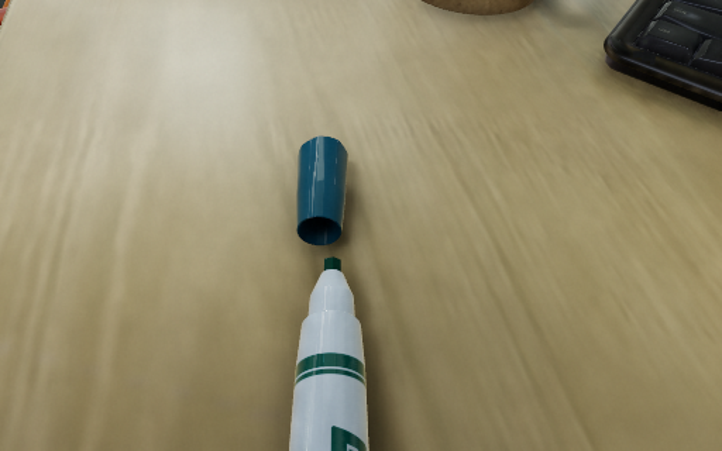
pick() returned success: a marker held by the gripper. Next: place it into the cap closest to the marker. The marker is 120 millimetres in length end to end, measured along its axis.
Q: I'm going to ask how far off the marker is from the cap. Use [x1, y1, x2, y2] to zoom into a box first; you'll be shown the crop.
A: [240, 210, 390, 360]
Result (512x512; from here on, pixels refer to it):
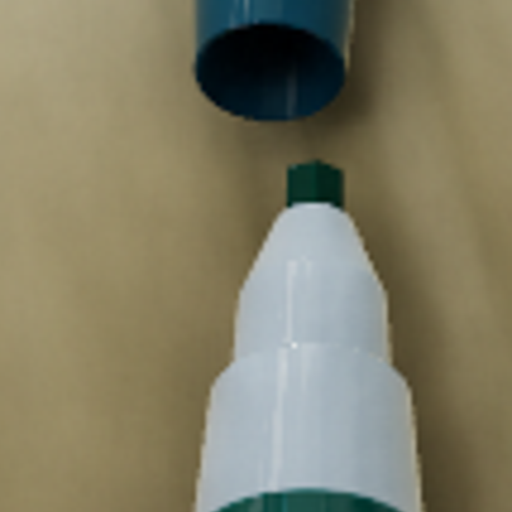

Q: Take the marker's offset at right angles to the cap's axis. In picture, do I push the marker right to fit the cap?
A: No

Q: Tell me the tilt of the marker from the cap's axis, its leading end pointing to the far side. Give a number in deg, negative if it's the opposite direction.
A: 2

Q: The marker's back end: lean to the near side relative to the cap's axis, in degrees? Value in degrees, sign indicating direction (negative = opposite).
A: 2

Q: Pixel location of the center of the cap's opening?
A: [270, 73]

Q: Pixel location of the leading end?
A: [309, 163]

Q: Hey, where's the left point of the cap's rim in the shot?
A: [197, 70]

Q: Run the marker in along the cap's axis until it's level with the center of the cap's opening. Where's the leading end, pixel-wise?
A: [311, 72]

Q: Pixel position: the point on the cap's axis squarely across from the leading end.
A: [265, 163]
